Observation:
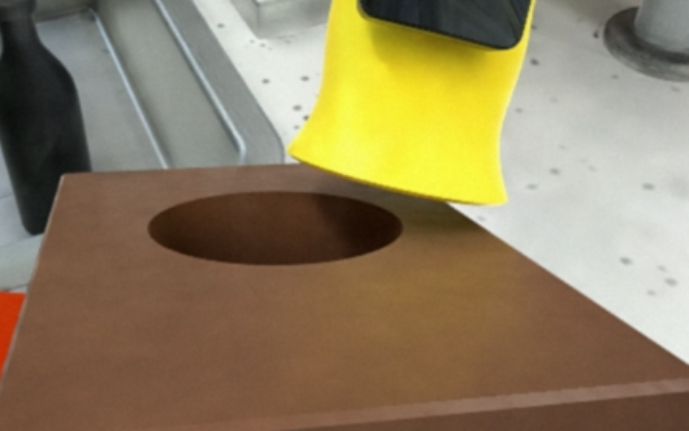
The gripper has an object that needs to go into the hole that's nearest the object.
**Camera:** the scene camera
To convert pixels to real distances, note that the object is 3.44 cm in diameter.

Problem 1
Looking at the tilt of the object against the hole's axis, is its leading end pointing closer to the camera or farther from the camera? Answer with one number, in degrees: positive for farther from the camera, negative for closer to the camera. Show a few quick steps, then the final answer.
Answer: If it were straight, the object would be seen about 77° from end-on
It's seen about 83° from end-on
Its back end leans 83 - 77 = 6° farther from the camera, so its leading end points closer to the camera
=> -6
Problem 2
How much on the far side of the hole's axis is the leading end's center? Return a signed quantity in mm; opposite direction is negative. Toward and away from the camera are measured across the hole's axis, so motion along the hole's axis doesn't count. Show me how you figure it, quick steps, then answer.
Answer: Leading end at (393, 176), hole at (274, 222)
Gap along the axis ≈ 5.2 mm
Pushed straight in, it lands at (393, 209)
Its miss has a component of 15.5 px farther from the camera
Scale that way ≈ 1.83 px/mm
Offset = 15.5 / 1.83 = 8.5 mm
=> 8.5
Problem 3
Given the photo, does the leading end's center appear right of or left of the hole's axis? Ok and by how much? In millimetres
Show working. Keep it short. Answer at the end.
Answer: Leading end at (393, 176), hole at (274, 222)
Gap along the axis ≈ 5.2 mm
Pushed straight in, it lands at (393, 209)
Its miss has a component of 118.7 px right
Scale that way ≈ 6.61 px/mm
Offset = 118.7 / 6.61 = 18.0 mm
=> 18.0 mm right
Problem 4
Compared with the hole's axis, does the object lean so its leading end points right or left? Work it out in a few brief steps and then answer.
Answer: Leading end at (393, 176)
20 mm back along its center line: (421, 50)
If it were straight, that would be at (394, 48)
The difference has a component of 27.4 px right
At about 6.59 px/mm, that's 27.4 / 6.59 = 4.2 mm
Its back end leans asin(4.2 / 20) = 12° that way, so its leading end points left
=> left
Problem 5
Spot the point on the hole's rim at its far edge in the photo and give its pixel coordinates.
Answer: (282, 191)
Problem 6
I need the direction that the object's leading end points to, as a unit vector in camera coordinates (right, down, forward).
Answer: [-0.21, 0.98, 0.03]
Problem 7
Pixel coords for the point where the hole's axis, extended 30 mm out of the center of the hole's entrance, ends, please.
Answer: (273, 19)
